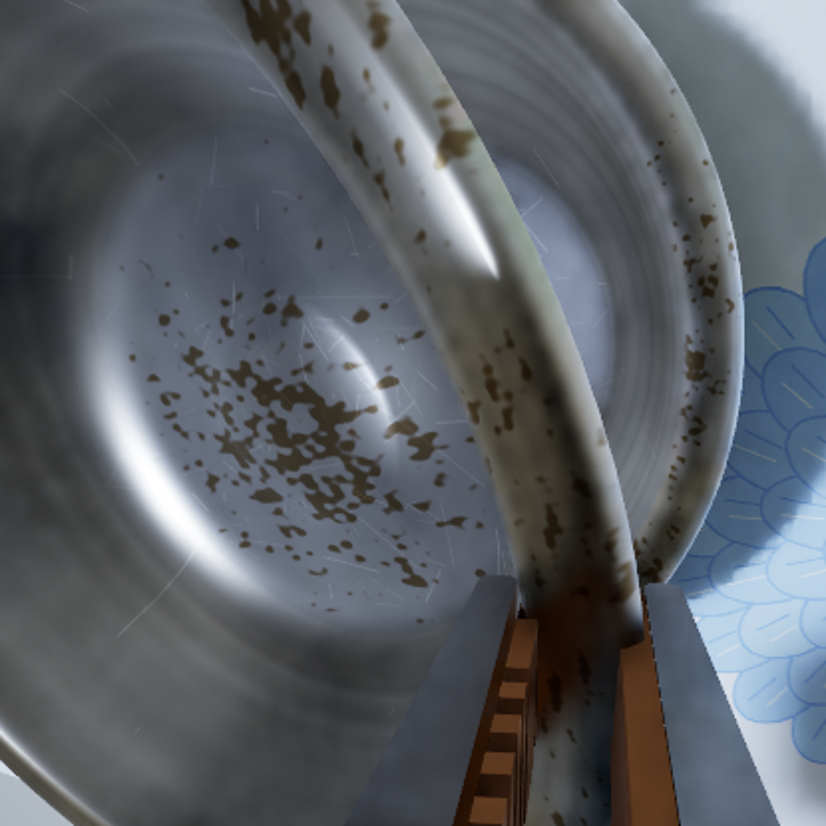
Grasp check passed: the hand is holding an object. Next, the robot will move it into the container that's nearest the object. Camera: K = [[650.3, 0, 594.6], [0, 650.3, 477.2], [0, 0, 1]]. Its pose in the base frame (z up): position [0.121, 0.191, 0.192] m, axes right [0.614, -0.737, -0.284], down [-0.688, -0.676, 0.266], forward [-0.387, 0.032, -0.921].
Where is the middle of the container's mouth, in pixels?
[338, 353]

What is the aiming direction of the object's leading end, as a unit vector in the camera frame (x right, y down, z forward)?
[0.39, -0.40, 0.83]

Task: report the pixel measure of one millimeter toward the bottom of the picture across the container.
4.3

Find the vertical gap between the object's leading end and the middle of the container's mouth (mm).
20.1

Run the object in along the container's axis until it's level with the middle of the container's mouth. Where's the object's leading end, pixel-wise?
[360, 399]

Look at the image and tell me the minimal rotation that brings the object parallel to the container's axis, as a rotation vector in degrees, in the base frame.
[-1, 11, 0]

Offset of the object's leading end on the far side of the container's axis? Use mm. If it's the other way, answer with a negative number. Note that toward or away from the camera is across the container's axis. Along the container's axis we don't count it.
-2.6

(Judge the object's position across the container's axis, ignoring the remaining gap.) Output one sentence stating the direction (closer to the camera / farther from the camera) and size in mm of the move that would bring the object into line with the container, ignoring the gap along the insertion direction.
Move it 2.6 mm farther from the camera.

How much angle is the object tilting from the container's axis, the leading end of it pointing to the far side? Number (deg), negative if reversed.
-8

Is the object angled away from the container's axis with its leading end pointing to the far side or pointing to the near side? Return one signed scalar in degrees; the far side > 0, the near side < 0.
-8

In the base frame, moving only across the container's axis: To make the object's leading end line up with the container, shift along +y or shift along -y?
+y

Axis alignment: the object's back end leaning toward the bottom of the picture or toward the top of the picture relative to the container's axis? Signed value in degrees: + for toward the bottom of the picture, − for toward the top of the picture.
+8

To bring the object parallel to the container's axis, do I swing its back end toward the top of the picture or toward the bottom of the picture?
Up

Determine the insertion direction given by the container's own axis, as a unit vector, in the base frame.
[0.00, 0.00, -1.00]

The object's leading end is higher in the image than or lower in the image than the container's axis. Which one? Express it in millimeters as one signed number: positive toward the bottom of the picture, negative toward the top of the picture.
+11.5

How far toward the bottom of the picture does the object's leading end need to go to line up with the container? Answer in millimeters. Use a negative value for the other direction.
-11.5
